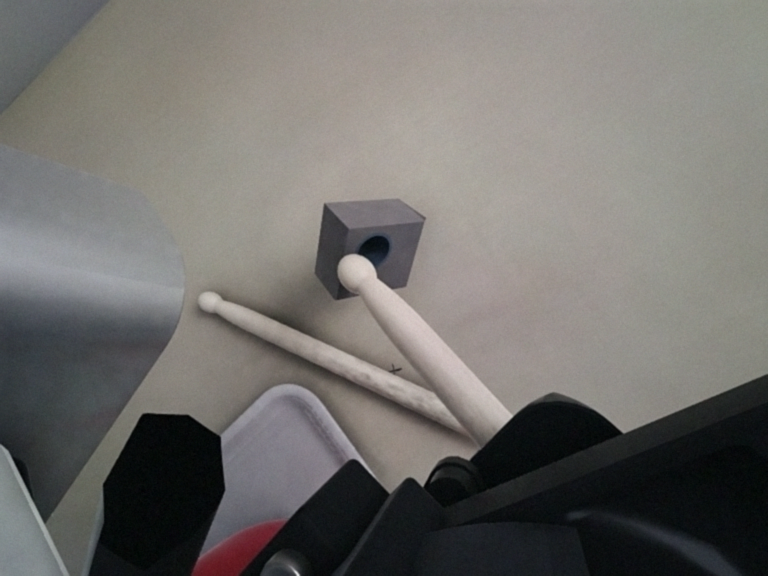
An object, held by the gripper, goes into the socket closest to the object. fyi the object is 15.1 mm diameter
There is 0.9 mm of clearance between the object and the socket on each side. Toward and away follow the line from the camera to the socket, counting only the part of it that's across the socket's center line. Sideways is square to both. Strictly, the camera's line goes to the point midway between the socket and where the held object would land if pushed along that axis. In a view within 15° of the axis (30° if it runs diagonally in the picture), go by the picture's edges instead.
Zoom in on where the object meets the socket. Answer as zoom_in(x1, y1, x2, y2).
zoom_in(260, 190, 410, 340)
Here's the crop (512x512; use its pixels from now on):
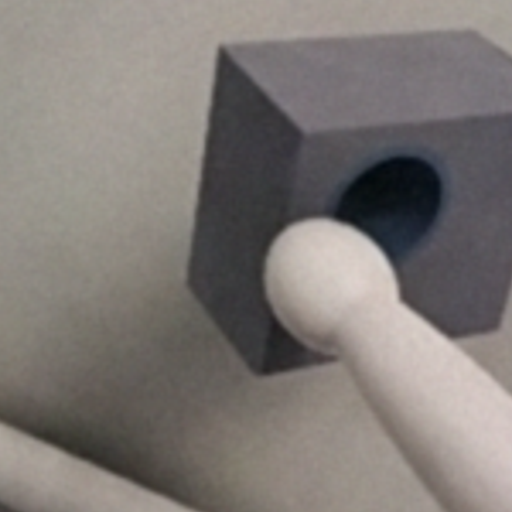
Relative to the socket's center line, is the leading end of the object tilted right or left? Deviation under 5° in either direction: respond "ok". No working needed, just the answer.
ok
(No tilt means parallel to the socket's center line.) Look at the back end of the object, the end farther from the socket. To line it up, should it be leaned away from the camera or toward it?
Toward it
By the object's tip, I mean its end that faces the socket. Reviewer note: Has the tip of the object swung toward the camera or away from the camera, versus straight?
The tip has swung 7° toward the camera.
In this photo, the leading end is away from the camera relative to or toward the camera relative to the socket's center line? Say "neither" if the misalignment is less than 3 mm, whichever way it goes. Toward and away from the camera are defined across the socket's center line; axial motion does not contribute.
Toward
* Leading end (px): [290, 240]
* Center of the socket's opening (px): [387, 211]
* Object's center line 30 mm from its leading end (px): [423, 391]
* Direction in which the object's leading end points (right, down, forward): [-0.57, -0.62, 0.54]
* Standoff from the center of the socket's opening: 2.9 mm
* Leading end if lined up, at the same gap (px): [398, 222]
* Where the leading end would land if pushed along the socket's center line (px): [279, 228]
